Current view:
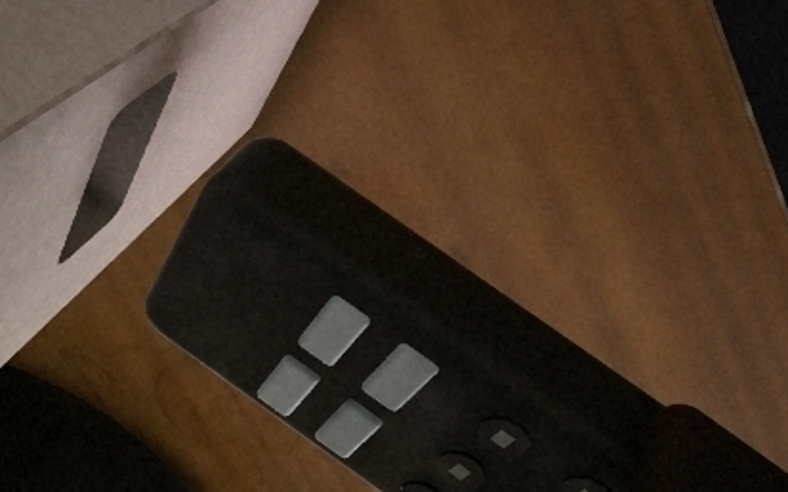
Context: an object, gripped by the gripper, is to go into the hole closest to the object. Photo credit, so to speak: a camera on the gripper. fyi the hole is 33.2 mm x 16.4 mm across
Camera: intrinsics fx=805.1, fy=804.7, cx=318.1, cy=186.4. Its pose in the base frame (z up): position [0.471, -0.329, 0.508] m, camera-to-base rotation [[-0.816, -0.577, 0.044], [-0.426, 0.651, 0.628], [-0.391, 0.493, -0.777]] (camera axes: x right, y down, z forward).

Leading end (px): (191, 222)
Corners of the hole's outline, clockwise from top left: (112, 115), (182, 64), (118, 214), (54, 271)
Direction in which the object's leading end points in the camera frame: [-0.82, -0.57, 0.05]
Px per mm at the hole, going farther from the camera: 1.8
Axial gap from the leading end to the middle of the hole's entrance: 14 mm
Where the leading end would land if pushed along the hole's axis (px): (110, 164)
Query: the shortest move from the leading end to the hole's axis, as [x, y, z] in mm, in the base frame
[0.0, 3.7, -2.9]
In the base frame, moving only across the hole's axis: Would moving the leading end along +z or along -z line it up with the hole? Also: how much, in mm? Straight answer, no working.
-z, 3 mm
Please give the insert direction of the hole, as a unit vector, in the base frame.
[1.00, 0.00, 0.00]
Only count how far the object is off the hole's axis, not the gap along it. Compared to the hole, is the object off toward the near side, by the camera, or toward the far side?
Toward the near side, 5 mm.
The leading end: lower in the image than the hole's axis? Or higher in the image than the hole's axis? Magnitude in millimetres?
0 mm
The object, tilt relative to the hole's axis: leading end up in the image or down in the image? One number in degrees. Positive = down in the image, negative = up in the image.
0
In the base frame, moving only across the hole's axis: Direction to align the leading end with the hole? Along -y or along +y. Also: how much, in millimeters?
+y, 4 mm
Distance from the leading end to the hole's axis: 5 mm
